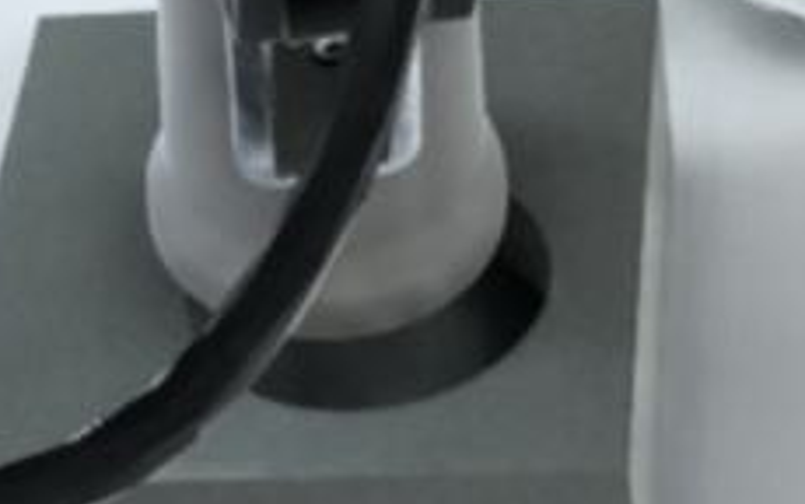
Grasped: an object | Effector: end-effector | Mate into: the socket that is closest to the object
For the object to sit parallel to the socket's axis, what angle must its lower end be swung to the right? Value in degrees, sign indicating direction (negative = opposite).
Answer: 5
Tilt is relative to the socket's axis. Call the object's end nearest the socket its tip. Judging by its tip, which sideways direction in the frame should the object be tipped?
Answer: Right
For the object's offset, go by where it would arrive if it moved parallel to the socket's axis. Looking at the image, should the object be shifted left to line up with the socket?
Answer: No
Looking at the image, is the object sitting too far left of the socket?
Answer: Yes
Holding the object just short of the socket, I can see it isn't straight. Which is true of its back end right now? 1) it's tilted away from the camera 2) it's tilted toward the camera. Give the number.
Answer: 2
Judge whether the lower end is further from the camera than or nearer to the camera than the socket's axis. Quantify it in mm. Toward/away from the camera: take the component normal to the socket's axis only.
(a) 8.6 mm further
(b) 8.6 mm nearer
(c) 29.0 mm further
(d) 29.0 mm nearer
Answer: a
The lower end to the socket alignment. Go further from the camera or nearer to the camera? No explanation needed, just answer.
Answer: nearer
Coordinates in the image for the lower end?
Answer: (327, 212)
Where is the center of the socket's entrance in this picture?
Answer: (367, 281)
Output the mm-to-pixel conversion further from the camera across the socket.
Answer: 5.2
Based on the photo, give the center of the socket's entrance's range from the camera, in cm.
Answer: 44.3 cm
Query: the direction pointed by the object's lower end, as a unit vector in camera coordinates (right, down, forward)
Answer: [0.04, 0.64, 0.76]
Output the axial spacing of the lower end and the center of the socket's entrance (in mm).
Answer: 5.3 mm
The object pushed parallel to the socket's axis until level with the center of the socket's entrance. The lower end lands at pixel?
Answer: (333, 242)
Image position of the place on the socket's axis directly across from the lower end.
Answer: (361, 251)
